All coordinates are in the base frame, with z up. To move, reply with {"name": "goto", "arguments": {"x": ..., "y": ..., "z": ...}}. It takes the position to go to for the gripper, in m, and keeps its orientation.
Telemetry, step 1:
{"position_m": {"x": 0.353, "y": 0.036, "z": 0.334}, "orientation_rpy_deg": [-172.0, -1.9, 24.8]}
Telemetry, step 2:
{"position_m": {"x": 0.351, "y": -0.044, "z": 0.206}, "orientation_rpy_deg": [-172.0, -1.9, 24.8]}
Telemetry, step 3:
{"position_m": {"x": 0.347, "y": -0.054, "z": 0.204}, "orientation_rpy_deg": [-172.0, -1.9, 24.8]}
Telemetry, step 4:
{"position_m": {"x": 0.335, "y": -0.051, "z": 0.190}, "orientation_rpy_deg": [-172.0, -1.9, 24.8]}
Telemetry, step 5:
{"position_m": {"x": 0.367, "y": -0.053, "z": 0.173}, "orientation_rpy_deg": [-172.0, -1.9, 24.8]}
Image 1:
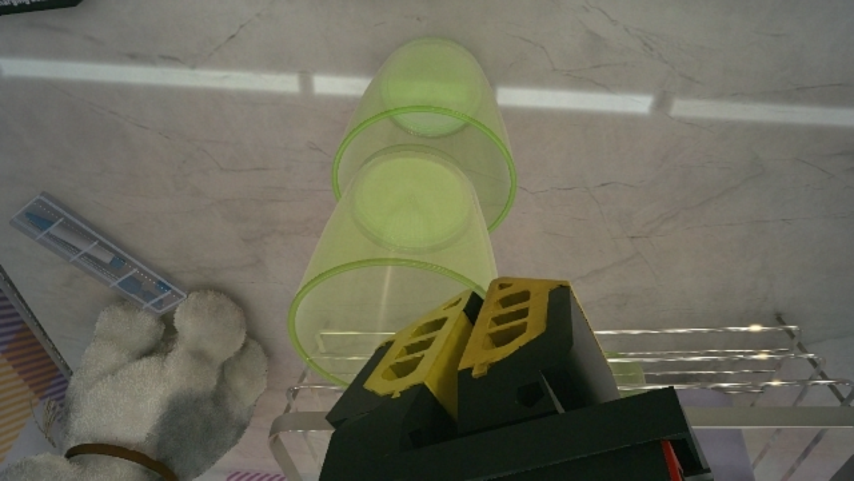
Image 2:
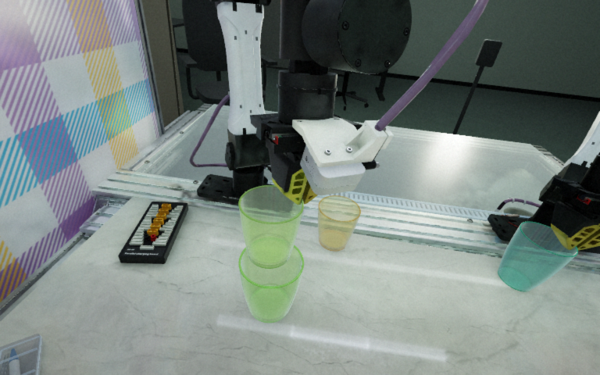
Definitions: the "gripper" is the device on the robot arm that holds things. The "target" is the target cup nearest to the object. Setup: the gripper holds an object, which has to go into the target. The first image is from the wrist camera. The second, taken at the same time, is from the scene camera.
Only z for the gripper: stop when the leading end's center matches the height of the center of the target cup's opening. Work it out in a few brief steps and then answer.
Now at {"x": 0.367, "y": -0.053, "z": 0.173}
Move by {"x": 0.000, "y": 0.000, "z": -0.009}
x: 0.367 + 0.000 = 0.367
y: -0.053 + 0.000 = -0.053
z: 0.173 - 0.009 = 0.164
Final answer: {"name": "goto", "arguments": {"x": 0.367, "y": -0.053, "z": 0.164}}
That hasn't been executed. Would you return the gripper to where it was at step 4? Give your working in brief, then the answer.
Now at {"x": 0.367, "y": -0.053, "z": 0.173}
Move by {"x": -0.032, "y": 0.002, "z": 0.017}
x: 0.367 - 0.032 = 0.335
y: -0.053 + 0.002 = -0.051
z: 0.173 + 0.017 = 0.190
Final answer: {"name": "goto", "arguments": {"x": 0.335, "y": -0.051, "z": 0.190}}
